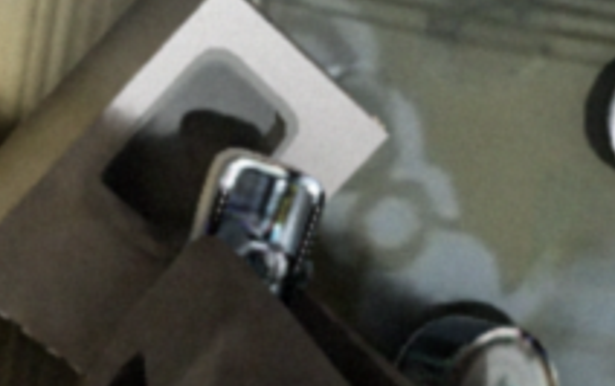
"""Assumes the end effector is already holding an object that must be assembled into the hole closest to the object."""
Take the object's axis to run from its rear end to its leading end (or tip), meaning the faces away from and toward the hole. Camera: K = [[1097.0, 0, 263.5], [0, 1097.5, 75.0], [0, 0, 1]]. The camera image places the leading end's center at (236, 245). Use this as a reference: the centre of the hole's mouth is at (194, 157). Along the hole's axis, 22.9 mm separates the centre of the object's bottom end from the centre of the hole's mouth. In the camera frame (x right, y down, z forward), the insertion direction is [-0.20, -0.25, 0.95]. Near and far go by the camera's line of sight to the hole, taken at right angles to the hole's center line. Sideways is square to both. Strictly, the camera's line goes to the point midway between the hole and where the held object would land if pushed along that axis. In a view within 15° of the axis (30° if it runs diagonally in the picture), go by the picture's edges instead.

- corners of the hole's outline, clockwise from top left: (212, 50), (300, 128), (176, 259), (85, 186)
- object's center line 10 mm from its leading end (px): (267, 276)
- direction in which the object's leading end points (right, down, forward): [-0.31, -0.14, 0.94]
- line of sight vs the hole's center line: 20°
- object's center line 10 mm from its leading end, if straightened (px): (255, 288)
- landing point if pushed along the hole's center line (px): (203, 169)
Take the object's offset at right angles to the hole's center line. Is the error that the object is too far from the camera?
Yes
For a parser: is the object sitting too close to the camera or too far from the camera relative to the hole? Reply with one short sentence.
It is too far from the camera.
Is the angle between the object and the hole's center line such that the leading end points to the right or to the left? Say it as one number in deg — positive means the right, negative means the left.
-8
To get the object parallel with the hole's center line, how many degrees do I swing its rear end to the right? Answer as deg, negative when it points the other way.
-8
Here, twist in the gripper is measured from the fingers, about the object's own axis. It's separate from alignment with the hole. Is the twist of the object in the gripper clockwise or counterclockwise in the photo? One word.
counterclockwise
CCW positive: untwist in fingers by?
-16°
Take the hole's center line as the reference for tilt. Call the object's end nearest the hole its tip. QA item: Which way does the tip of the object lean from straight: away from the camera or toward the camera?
The tip leans 3° away from the camera.
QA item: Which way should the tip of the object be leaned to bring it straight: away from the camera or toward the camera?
The tip should be leaned 3° toward the camera.
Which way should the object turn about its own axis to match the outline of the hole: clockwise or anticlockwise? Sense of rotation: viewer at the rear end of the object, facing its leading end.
clockwise
